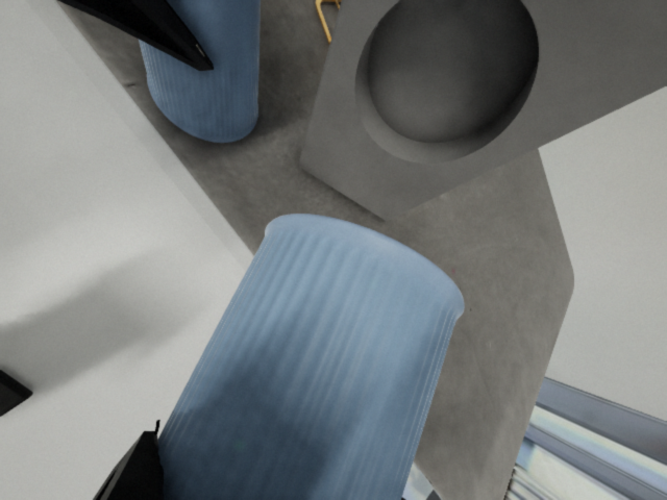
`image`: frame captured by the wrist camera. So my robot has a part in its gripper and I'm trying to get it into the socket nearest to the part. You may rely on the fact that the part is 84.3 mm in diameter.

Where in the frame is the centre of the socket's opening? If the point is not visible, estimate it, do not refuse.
(427, 102)
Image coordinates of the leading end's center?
(352, 278)
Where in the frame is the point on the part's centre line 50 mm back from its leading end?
(298, 406)
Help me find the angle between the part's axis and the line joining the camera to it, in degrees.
71°
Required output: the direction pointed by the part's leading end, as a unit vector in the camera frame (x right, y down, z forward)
[0.41, -0.81, 0.41]
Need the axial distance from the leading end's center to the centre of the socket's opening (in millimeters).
105.6 mm
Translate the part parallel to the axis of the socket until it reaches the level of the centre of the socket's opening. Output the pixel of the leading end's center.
(422, 113)
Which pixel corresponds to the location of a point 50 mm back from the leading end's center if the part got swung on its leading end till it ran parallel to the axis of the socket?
(301, 398)
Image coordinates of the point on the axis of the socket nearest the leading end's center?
(353, 275)
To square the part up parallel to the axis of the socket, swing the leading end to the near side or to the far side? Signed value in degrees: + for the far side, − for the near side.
-9
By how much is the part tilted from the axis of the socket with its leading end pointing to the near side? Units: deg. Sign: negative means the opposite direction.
-9
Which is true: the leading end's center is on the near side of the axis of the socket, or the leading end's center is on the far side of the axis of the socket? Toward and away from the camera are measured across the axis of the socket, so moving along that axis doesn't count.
far side
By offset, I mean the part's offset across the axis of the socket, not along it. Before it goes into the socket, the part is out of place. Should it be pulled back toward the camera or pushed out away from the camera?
Pulled back
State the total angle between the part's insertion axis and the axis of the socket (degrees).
9°
